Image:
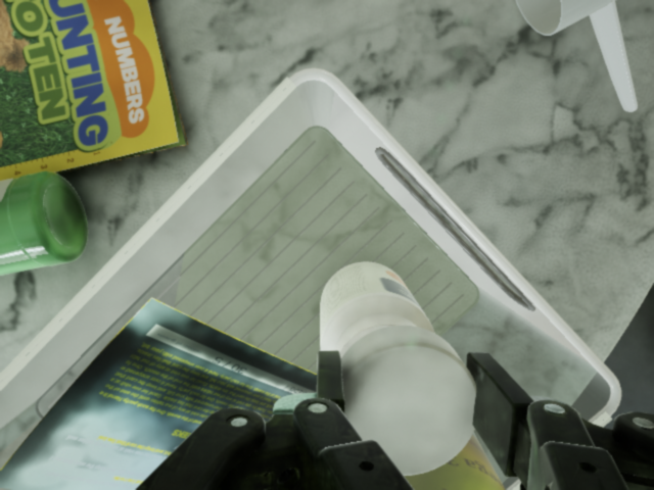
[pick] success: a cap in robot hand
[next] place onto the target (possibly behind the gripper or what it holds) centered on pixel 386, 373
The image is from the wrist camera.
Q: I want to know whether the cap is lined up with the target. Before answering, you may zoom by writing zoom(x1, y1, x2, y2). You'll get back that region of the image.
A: zoom(290, 200, 540, 450)
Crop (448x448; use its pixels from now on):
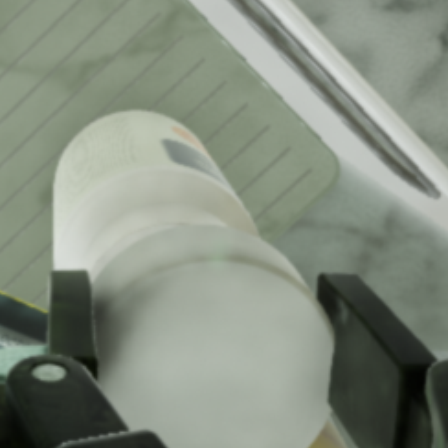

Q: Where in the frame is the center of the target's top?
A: (172, 311)

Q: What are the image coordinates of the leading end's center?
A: (195, 337)

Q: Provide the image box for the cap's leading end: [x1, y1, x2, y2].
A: [75, 223, 314, 445]

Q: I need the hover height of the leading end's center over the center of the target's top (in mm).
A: 20.7 mm

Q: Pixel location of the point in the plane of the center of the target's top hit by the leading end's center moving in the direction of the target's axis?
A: (179, 292)

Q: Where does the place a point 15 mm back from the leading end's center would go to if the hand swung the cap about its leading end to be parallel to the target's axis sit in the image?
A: (209, 376)

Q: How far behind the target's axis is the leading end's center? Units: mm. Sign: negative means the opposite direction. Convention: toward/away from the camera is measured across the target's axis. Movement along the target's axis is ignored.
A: -3.6

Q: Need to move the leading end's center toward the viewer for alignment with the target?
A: No

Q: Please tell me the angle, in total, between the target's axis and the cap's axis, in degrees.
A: 1 degree
